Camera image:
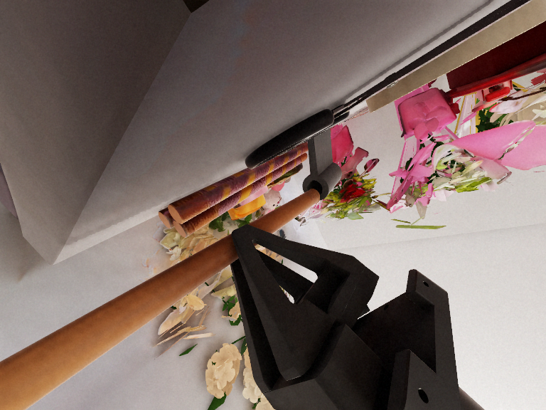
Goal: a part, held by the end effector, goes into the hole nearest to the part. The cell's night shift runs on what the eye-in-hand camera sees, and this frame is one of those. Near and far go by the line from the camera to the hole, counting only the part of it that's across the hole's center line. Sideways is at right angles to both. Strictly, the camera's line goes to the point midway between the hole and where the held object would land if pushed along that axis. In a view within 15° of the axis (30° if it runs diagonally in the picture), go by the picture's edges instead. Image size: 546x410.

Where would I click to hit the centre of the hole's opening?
[314, 188]
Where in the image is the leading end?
[313, 196]
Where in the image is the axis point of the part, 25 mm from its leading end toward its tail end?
[303, 202]
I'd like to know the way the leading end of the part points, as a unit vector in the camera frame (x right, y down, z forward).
[0.62, -0.32, 0.71]
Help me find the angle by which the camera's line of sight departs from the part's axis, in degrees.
31
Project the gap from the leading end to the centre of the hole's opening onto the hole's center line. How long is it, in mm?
8.7 mm
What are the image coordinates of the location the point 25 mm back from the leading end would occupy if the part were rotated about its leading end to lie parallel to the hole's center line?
[304, 205]
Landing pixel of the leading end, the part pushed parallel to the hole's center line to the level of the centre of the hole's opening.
[316, 193]
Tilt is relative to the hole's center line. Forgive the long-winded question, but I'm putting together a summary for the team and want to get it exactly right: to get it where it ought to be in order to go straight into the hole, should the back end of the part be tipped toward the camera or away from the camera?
Away
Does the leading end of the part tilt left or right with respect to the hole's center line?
Right
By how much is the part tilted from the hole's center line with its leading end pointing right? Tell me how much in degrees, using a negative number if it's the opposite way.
8
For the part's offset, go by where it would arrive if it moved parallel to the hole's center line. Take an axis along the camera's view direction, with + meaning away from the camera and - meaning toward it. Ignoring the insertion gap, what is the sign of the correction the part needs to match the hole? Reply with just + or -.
-
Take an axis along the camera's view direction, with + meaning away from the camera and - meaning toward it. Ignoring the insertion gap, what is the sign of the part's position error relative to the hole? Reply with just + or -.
+
